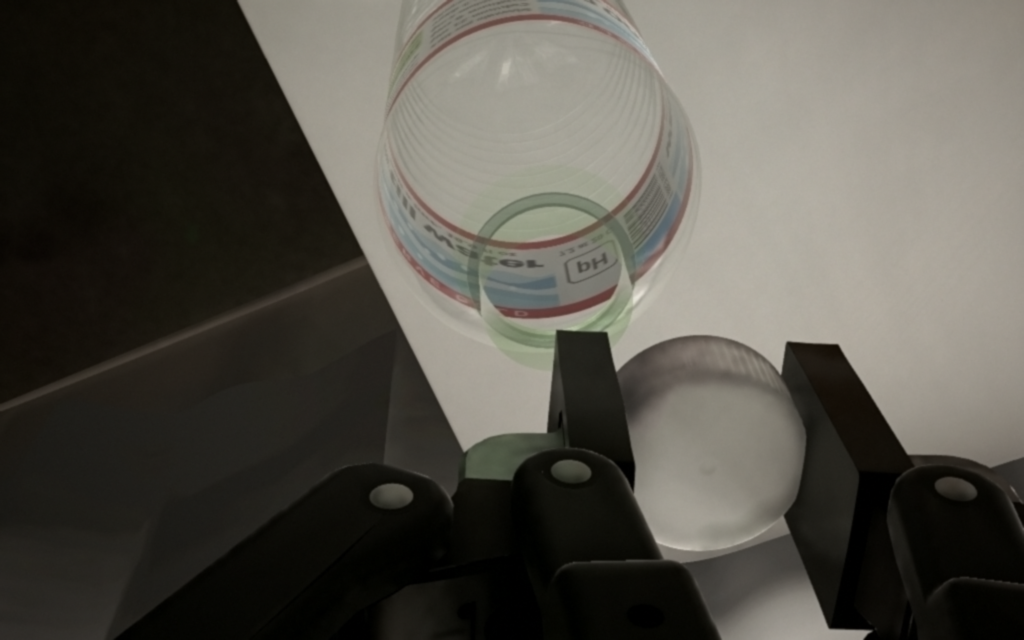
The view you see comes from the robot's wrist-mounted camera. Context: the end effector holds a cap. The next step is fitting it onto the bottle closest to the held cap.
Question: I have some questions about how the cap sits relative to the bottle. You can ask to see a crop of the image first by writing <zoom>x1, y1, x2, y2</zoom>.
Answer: <zoom>330, 30, 920, 620</zoom>
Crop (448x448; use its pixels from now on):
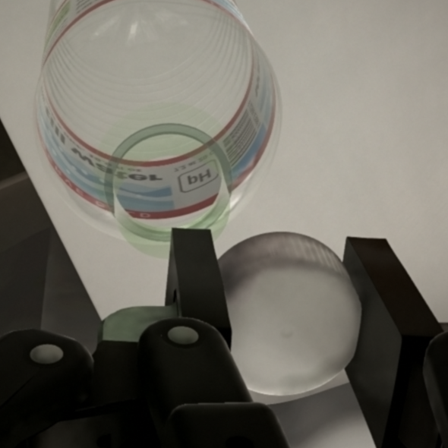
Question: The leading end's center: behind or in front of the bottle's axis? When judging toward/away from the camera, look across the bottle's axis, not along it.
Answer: Behind
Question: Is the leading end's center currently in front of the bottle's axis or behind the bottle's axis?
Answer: Behind
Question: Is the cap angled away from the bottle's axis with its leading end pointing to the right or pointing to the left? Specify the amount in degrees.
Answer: Right, 0.3 deg
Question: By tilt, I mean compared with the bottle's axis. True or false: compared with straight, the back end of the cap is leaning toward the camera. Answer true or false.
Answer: true
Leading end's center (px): (276, 300)
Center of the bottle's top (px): (168, 185)
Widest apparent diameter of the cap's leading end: 152 px
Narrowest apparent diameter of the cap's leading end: 132 px
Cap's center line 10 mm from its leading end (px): (285, 328)
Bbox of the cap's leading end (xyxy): [200, 231, 351, 365]
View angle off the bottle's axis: 25.9 deg
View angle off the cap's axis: 29.6 deg
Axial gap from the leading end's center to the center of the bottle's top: 40.3 mm
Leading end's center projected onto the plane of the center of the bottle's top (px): (244, 200)
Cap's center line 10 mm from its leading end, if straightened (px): (286, 332)
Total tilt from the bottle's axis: 4.7 deg
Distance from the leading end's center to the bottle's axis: 17.1 mm
